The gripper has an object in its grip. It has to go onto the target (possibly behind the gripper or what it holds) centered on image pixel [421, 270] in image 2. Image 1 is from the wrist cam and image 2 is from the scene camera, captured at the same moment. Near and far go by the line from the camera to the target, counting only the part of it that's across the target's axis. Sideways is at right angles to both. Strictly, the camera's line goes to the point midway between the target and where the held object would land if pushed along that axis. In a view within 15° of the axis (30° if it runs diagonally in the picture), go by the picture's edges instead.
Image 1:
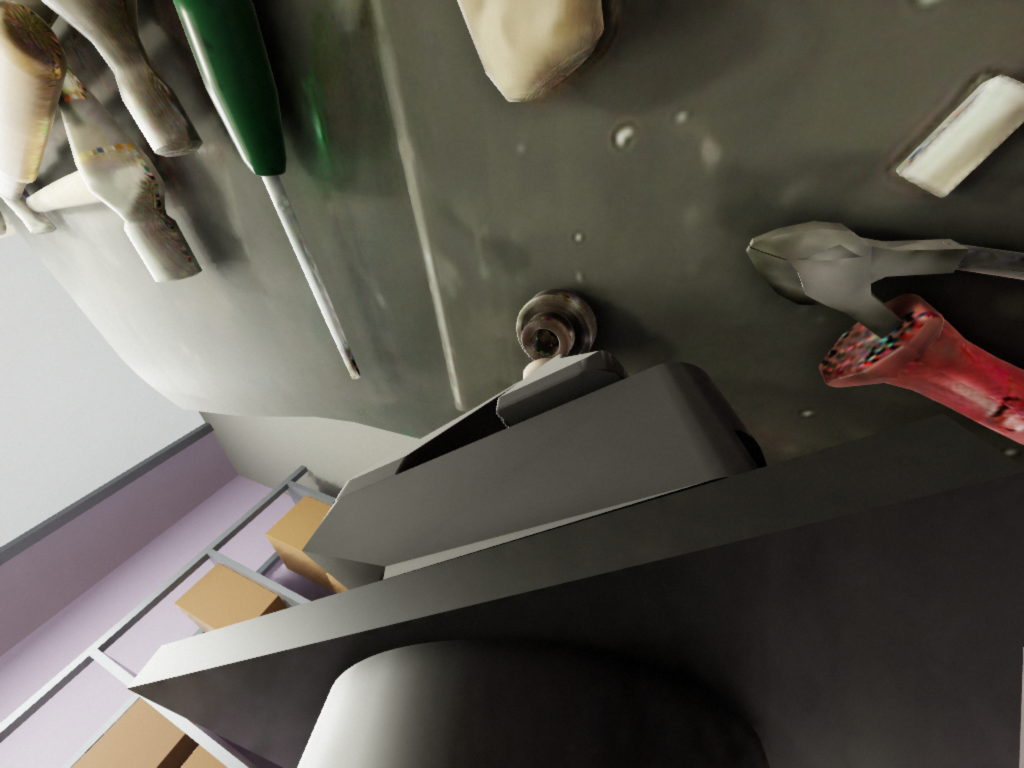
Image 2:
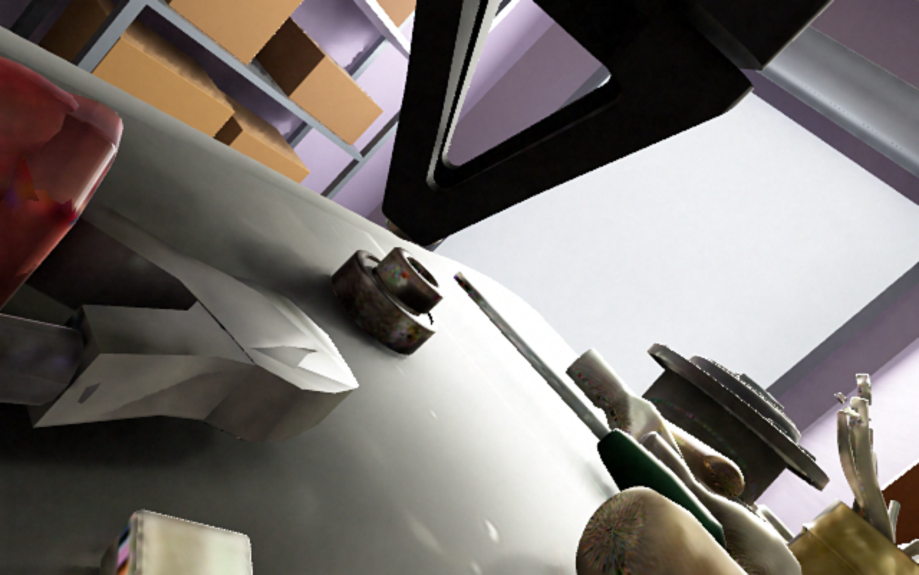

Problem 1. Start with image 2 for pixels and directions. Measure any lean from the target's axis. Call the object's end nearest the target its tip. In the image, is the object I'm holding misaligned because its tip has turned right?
Yes

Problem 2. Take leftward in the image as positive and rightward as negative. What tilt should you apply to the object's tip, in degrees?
24°

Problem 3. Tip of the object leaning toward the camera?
No

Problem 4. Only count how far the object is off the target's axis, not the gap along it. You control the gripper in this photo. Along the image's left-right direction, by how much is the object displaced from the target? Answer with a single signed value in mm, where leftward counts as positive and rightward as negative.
+8.8 mm

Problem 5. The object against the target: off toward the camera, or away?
away

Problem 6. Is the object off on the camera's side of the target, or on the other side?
the other side
